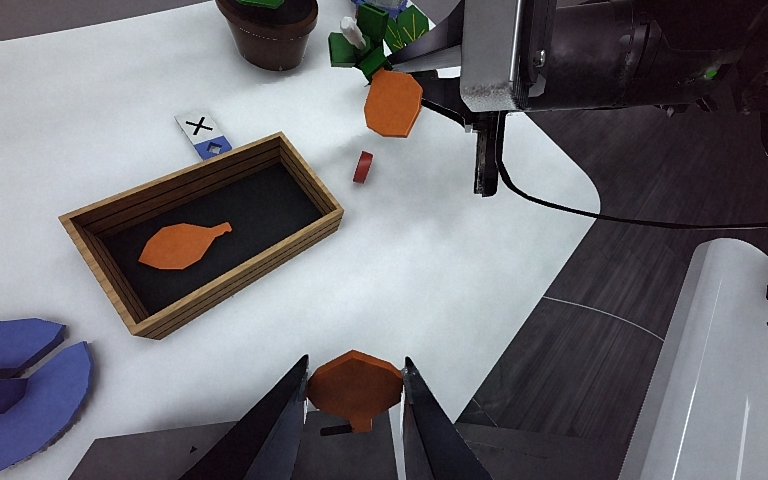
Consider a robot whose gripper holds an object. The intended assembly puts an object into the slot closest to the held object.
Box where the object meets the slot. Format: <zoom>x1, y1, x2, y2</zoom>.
<zoom>200, 230, 450, 480</zoom>
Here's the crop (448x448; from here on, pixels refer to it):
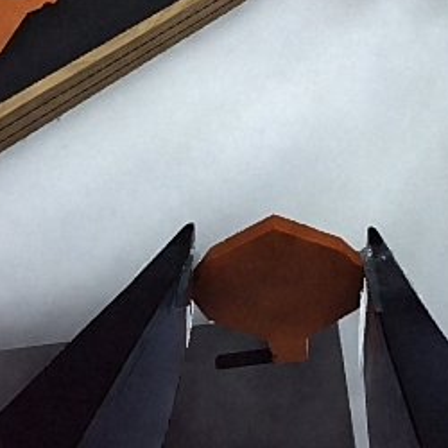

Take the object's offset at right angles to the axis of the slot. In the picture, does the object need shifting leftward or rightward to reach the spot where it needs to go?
It needs shifting leftward.

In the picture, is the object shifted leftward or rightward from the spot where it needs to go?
It's shifted rightward.

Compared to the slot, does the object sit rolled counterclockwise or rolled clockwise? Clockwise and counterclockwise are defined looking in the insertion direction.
Clockwise

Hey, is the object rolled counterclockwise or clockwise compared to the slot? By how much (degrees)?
Clockwise, 3 deg

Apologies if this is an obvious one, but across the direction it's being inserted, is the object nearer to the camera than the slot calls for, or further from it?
nearer

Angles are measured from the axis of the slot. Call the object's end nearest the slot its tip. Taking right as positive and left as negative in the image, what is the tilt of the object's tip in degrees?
2°

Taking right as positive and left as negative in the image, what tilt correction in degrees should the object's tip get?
-2°

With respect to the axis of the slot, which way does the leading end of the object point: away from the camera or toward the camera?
Away

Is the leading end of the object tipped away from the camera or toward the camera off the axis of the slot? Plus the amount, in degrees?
Away, 10 deg

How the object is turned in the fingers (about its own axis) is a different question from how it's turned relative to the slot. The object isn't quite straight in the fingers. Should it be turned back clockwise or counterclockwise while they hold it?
It should be turned back clockwise, 4 degrees.

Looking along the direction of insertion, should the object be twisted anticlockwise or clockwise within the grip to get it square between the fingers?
clockwise

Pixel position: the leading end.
(290, 355)

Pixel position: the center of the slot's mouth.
(260, 356)

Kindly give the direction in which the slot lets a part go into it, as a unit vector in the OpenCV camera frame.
[0.01, 0.87, 0.49]

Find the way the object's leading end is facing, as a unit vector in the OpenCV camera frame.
[0.00, 0.77, 0.64]

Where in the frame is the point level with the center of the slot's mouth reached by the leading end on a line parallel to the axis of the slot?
(294, 402)

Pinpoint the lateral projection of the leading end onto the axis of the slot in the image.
(254, 308)

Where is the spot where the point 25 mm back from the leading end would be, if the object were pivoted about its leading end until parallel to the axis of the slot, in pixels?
(284, 286)

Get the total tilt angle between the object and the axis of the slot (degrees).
10 deg
